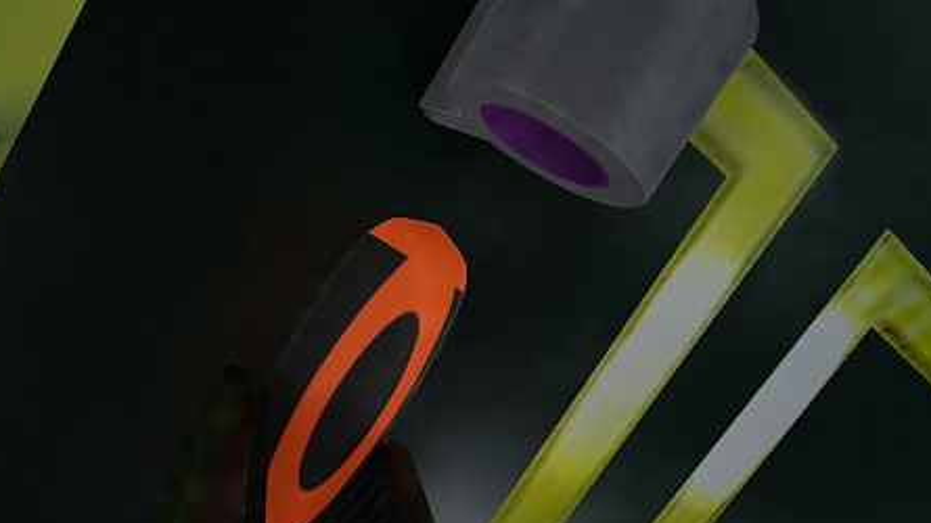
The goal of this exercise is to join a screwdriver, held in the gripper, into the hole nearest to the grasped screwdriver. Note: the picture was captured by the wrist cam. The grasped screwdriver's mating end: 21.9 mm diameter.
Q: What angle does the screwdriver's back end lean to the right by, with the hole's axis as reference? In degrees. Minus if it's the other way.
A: 0
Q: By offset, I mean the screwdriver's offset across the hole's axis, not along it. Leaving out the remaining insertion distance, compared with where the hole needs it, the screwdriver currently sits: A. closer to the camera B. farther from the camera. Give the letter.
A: A
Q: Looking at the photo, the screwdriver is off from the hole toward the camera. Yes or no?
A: Yes
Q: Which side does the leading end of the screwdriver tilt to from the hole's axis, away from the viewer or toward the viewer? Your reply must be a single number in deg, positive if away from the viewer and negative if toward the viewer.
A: 0
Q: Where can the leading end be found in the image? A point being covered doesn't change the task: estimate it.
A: [439, 225]
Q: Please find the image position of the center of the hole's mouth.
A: [543, 147]
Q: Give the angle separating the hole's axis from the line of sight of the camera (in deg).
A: 76°
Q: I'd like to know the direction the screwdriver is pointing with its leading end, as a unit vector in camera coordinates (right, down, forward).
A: [0.52, -0.83, -0.17]
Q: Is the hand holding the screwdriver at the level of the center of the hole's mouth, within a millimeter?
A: no
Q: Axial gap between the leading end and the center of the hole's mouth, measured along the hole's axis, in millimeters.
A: 20.8 mm
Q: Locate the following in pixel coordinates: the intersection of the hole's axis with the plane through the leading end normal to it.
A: [476, 253]
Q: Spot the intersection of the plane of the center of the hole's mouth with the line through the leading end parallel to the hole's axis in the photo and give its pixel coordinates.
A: [510, 107]
